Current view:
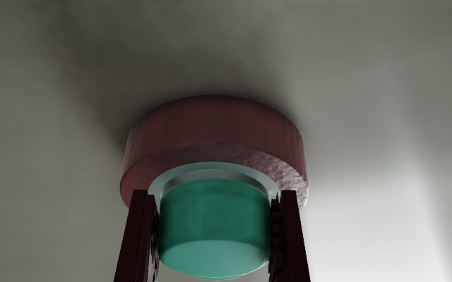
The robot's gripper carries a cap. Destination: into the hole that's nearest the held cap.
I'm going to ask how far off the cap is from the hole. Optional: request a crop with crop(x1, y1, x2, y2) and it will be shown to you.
crop(100, 22, 360, 282)
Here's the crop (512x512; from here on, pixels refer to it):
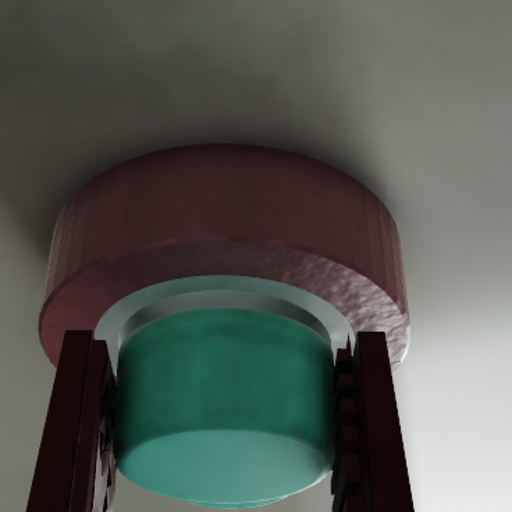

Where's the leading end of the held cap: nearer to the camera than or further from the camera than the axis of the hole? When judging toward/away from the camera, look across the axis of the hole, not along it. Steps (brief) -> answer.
Leading end at (226, 362), hole at (224, 348)
Gap along the axis ≈ 8.8 mm
Pushed straight in, it lands at (227, 314)
Its miss has a component of 34.8 px nearer to the camera
Scale that way ≈ 3.13 px/mm
Offset = 34.8 / 3.13 = 11.1 mm
=> nearer

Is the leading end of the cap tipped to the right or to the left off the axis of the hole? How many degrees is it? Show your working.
Leading end at (226, 362)
10 mm back along its center line: (225, 422)
If it were straight, that would be at (224, 421)
The difference has a component of 0.3 px to the right
At about 6.74 px/mm, that's 0.3 / 6.74 = 0.0 mm
Its tail end leans asin(0.0 / 10) = 0° that way
=> 0°

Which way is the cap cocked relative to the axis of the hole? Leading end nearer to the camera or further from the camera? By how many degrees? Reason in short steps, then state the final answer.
If it were straight, the cap would be seen about 61° from end-on
It's seen about 63° from end-on
Its tail end leans 63 - 61 = 2° further from the camera, so its leading end points nearer to the camera
=> 2° nearer
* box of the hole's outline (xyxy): [117, 290, 330, 397]
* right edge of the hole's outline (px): (330, 350)
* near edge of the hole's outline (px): (226, 289)
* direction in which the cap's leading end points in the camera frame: [0.00, -0.82, 0.57]
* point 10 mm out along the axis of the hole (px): (223, 401)
